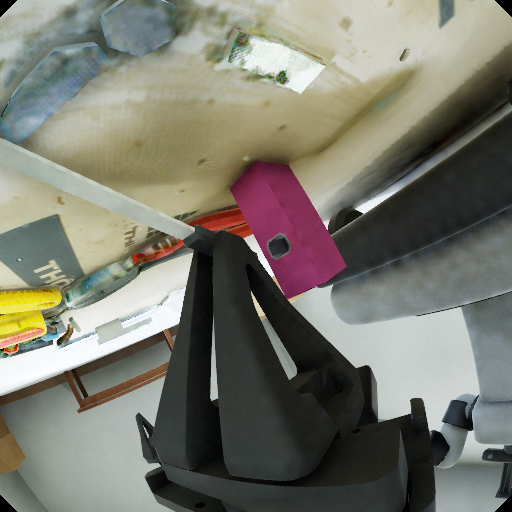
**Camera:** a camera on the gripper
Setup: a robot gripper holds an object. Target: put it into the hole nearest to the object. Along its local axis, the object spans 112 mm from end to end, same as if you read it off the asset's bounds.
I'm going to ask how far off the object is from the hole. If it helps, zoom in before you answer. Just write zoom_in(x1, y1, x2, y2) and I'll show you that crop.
zoom_in(220, 190, 320, 290)
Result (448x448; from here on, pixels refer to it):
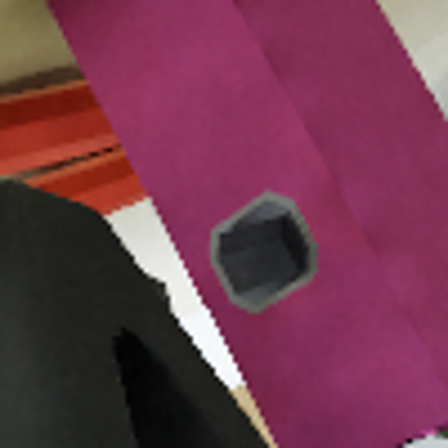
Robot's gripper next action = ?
Swing the object's tail end 25° down in the image and 14° farther from the camera, pivoting on its leading end. Move the object 0.26 cm up in the image and 0.17 cm closer to the camera. Then slide it straight in.
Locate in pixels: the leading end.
(142, 319)
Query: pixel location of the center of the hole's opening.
(261, 253)
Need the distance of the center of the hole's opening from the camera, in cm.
12.5 cm
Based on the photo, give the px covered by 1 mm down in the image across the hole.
8.7
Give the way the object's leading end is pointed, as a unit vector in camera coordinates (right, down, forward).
[0.57, 0.26, 0.78]
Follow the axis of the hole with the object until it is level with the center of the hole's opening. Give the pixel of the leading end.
(257, 278)
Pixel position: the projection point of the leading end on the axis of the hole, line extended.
(145, 291)
